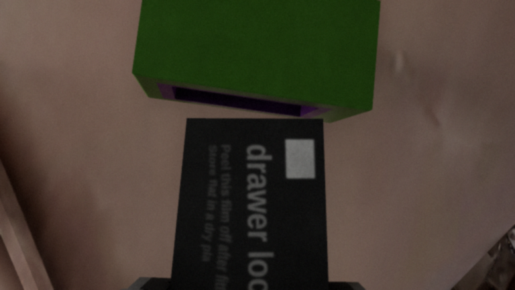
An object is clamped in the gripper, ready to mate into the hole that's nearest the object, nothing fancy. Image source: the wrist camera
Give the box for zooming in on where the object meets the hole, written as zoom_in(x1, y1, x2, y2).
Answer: zoom_in(110, 10, 390, 290)
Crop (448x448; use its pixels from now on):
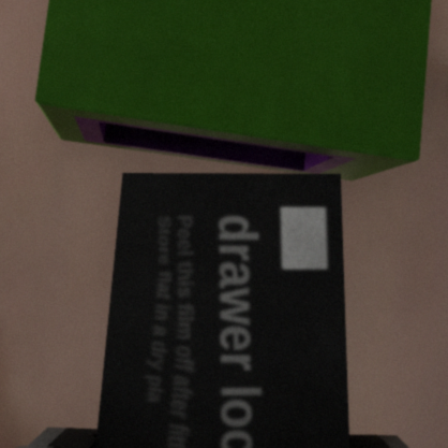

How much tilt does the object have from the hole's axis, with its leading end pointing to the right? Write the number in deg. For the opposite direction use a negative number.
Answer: -4.6

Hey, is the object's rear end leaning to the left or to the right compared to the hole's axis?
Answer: Right

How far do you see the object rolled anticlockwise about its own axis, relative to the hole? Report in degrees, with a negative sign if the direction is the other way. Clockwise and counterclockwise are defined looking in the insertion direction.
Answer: 9.6

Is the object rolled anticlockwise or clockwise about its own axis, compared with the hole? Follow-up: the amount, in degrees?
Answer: 9.6 degrees anticlockwise

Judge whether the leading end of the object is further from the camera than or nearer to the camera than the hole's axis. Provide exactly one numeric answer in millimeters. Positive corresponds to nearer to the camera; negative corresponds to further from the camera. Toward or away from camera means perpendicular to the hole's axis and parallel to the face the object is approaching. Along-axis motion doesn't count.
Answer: 5.0

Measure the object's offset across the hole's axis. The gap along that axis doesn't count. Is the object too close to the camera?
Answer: Yes.

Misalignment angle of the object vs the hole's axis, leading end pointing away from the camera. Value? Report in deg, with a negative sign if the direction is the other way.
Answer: 0.4

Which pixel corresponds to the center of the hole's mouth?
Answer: x=213, y=149

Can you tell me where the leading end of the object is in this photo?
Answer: x=231, y=177

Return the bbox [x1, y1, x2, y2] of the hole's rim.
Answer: [98, 122, 333, 170]

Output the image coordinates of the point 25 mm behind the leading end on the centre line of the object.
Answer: x=229, y=272

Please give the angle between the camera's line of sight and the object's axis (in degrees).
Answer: 80.7

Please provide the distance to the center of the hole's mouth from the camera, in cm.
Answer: 14.5 cm

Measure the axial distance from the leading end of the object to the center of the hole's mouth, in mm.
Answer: 7.9

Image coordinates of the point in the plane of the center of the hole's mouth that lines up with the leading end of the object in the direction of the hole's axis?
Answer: x=234, y=147

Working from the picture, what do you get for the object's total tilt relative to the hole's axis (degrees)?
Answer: 4.6
